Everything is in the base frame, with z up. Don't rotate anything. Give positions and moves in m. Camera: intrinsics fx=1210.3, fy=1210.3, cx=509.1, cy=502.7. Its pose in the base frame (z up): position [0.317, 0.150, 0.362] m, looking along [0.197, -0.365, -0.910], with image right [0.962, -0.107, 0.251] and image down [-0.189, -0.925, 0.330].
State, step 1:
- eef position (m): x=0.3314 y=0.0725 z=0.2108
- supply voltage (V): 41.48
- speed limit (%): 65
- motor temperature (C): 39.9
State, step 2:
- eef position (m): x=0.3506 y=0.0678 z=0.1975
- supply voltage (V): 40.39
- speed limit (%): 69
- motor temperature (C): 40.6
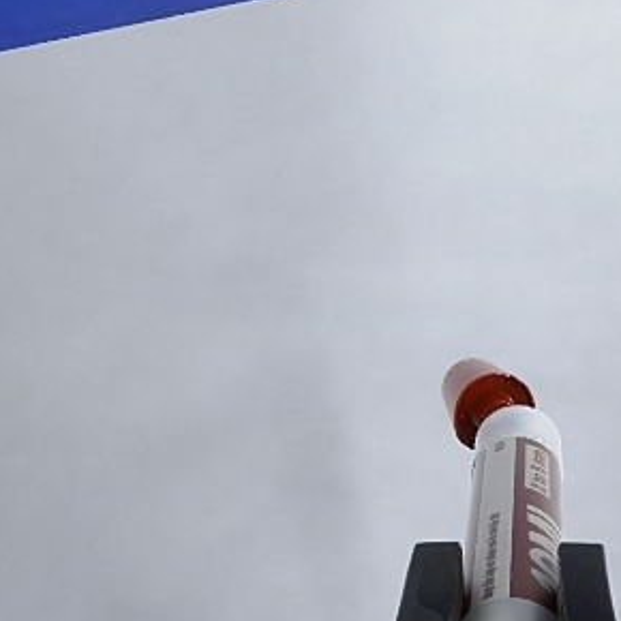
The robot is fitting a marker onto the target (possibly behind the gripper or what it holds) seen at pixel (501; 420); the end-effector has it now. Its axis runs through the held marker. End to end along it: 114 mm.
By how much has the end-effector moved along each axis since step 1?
x=0.0192 y=-0.0047 z=-0.0133

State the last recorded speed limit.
69%

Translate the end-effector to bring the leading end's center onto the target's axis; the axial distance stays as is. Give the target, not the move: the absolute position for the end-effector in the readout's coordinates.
x=0.3497 y=0.0708 z=0.1975
